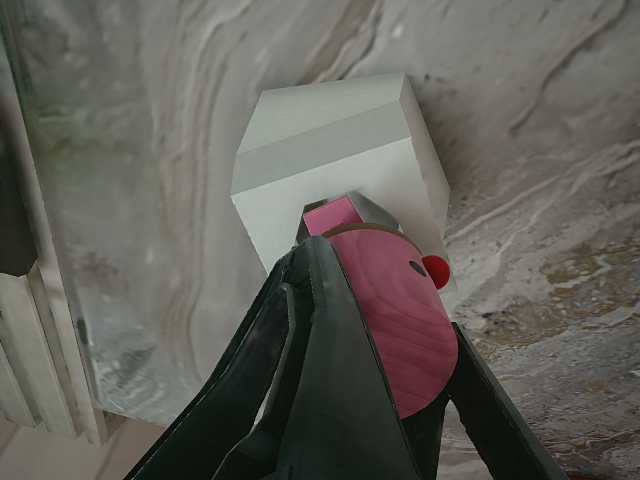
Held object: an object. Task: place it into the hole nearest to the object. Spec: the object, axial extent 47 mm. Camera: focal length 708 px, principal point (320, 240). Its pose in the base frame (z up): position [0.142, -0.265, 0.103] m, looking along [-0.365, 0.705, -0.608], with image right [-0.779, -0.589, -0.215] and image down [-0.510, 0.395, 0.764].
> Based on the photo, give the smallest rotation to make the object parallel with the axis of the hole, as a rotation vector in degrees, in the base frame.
[-3, 2, 1]

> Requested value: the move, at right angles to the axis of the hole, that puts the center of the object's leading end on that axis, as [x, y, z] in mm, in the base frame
[-2.5, 1.8, 0.8]

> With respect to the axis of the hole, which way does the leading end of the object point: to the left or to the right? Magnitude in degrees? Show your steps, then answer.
Leading end at (347, 246)
30 mm back along its center line: (366, 318)
If it were straight, that would be at (357, 321)
The difference has a component of 9.5 px to the right
At about 4.55 px/mm, that's 9.5 / 4.55 = 2.1 mm
Its tail end leans asin(2.1 / 30) = 4° that way, so its leading end points to the left
Answer: left, 4 degrees

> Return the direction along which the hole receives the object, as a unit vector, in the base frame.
[0.00, 0.40, -0.92]

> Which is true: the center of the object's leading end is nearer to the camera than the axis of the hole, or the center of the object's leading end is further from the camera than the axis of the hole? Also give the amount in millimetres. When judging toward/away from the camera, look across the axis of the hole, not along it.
nearer, 3.1 mm

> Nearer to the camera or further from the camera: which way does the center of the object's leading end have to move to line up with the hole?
further

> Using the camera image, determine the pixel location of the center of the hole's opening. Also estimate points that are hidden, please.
(349, 248)

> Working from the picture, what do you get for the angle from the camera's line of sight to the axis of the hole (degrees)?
34 degrees

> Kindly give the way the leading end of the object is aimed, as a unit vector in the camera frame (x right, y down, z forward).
[-0.10, -0.52, 0.85]

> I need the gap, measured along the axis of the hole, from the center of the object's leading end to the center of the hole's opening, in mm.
3.7 mm

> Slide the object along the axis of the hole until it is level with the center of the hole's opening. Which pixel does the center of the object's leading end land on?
(346, 238)

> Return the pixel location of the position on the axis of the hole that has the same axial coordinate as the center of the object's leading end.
(350, 256)
